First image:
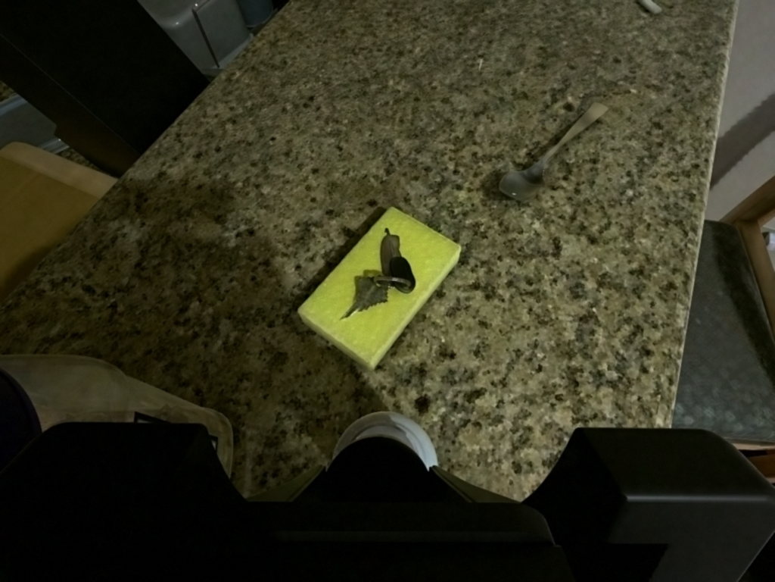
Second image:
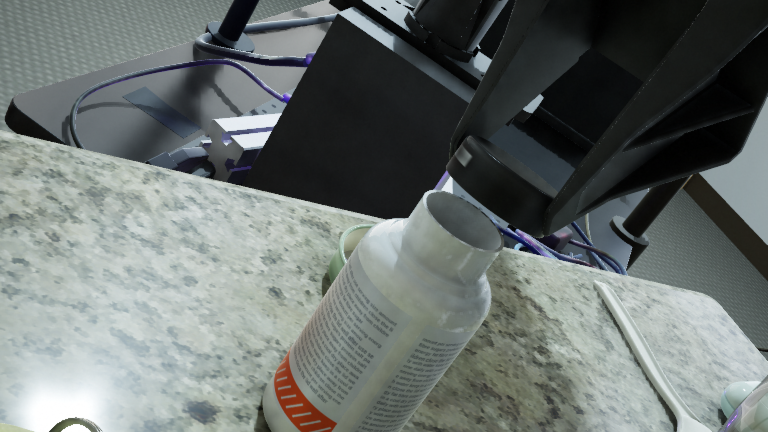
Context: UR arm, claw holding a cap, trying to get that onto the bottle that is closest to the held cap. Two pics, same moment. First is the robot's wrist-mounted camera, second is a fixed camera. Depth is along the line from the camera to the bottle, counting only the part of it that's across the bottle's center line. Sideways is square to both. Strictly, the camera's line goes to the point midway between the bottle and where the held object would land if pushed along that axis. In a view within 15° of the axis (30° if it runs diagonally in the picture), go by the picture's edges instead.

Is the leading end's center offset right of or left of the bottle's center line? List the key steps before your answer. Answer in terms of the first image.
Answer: Leading end at (377, 488), bottle at (381, 462)
Gap along the axis ≈ 8.0 mm
Pushed straight on, it lands at (378, 488)
Its miss has a component of 2.8 px left
Scale that way ≈ 2.43 px/mm
Offset = 2.8 / 2.43 = 1.2 mm
Answer: Left

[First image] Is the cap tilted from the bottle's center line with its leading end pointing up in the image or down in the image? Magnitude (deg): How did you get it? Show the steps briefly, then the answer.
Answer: Leading end at (377, 488)
10 mm back along its center line: (377, 494)
If it were straight, that would be at (375, 488)
The difference has a component of 6.7 px down in the image
At about 3.05 px/mm, that's 6.7 / 3.05 = 2.2 mm
Its tail end leans asin(2.2 / 10) = 13° that way, so its leading end points up in the image
Answer: Up, 13 degrees

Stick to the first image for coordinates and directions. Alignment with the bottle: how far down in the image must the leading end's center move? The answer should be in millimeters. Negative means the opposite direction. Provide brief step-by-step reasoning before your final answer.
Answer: Leading end at (377, 488), bottle at (381, 462)
Gap along the axis ≈ 8.0 mm
Pushed straight on, it lands at (378, 488)
Its miss has a component of 26.4 px down in the image
Scale that way ≈ 2.67 px/mm
Offset = 26.4 / 2.67 = 9.9 mm
Answer: -9.9

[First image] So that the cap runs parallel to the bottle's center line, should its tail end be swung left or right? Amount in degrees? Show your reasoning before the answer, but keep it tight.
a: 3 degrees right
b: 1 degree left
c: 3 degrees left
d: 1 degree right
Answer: Leading end at (377, 488)
10 mm back along its center line: (377, 494)
If it were straight, that would be at (375, 488)
The difference has a component of 1.6 px right
At about 2.73 px/mm, that's 1.6 / 2.73 = 0.6 mm
Its tail end leans asin(0.6 / 10) = 3° that way, so its leading end points left
Answer: c

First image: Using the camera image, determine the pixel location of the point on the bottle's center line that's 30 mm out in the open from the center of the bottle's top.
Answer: (377, 456)

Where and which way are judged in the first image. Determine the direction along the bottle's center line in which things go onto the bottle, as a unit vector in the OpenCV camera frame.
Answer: [0.04, 0.45, 0.89]

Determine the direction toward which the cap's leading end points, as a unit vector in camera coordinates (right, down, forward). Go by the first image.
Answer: [-0.02, 0.24, 0.97]

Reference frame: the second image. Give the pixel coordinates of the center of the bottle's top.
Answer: (464, 220)

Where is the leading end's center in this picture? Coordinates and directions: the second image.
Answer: (493, 202)

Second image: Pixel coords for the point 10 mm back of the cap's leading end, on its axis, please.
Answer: (511, 178)

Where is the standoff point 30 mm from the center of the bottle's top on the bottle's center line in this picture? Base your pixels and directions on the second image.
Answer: (513, 149)

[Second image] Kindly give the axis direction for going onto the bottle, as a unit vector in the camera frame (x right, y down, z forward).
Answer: [-0.49, 0.75, 0.44]

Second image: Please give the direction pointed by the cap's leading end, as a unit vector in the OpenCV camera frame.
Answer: [-0.57, 0.79, 0.23]

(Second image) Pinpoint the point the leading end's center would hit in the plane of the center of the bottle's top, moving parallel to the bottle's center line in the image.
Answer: (481, 219)
